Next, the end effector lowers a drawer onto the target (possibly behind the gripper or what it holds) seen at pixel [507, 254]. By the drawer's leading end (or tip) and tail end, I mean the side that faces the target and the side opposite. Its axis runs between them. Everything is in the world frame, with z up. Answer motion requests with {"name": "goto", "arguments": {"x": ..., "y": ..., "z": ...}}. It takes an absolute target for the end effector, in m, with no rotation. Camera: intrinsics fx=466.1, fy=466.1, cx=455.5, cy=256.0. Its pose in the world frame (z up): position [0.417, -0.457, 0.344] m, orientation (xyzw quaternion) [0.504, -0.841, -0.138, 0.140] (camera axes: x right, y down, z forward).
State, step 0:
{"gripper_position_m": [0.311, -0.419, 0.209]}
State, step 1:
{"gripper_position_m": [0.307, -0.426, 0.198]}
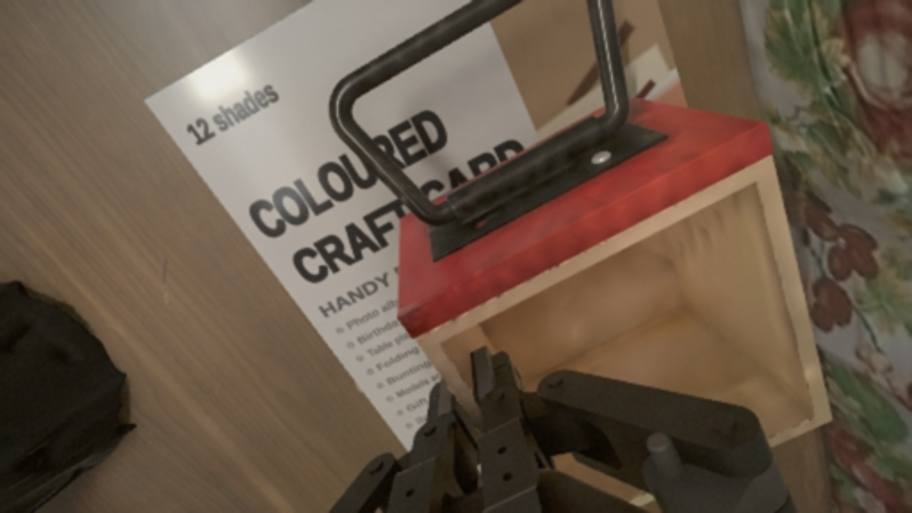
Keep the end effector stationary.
{"name": "goto", "arguments": {"x": 0.307, "y": -0.426, "z": 0.198}}
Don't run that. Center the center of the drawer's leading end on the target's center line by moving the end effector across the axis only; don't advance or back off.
{"name": "goto", "arguments": {"x": 0.321, "y": -0.405, "z": 0.198}}
